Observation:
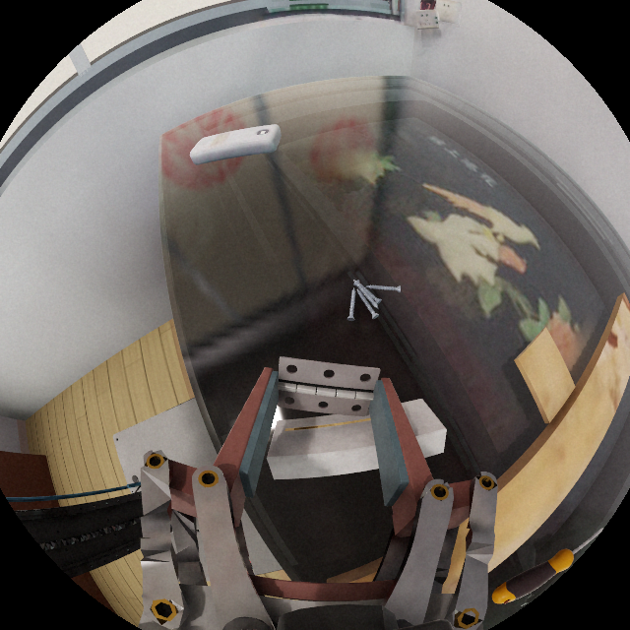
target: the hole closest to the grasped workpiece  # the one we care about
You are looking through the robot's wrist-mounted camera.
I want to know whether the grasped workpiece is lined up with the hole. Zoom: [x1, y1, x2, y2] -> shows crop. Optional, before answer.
[210, 300, 420, 510]
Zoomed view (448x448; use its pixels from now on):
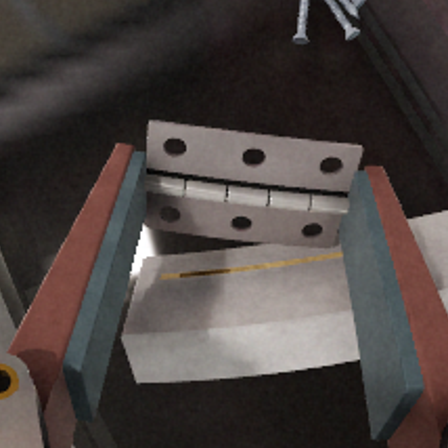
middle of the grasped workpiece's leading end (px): (238, 239)
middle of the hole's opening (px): (273, 264)
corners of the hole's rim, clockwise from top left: (179, 273), (365, 247), (367, 251), (179, 277)
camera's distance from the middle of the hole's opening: 14.2 cm
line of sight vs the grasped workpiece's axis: 45.0°
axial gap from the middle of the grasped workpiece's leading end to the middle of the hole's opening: 8.7 mm
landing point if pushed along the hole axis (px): (243, 266)
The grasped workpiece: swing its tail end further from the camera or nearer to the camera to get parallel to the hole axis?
further
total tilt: 20.7°
